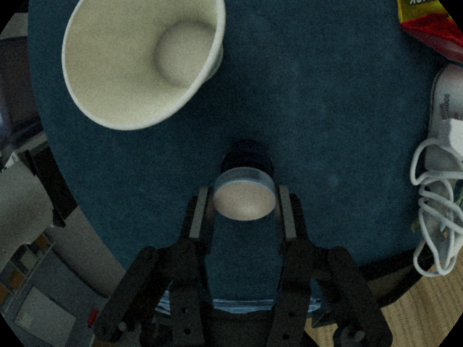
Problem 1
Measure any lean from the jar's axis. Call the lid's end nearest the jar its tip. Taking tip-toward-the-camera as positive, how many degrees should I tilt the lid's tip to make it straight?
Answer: -12.5 degrees

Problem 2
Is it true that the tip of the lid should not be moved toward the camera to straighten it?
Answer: Yes

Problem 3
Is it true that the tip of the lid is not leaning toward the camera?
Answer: No

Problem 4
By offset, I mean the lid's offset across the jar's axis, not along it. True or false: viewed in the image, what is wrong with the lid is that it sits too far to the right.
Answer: False

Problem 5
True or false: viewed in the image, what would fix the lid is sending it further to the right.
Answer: True

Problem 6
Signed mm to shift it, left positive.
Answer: -2 mm
